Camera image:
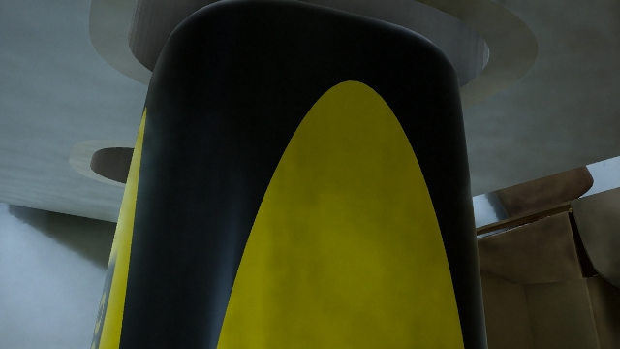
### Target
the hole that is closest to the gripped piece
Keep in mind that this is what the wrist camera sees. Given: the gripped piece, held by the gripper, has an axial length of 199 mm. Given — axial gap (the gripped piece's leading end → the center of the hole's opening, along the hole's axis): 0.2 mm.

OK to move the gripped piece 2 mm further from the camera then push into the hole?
No. Tilt the gripped piece's back end 3.8° to the left, pivoting on its leading end. Then make that move, and guide it straight in.
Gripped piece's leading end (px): (300, 51)
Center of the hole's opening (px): (299, 59)
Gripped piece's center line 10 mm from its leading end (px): (292, 172)
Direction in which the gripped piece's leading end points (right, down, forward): [0.05, -0.96, 0.28]
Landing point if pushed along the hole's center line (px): (300, 49)
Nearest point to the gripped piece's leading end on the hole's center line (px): (298, 61)
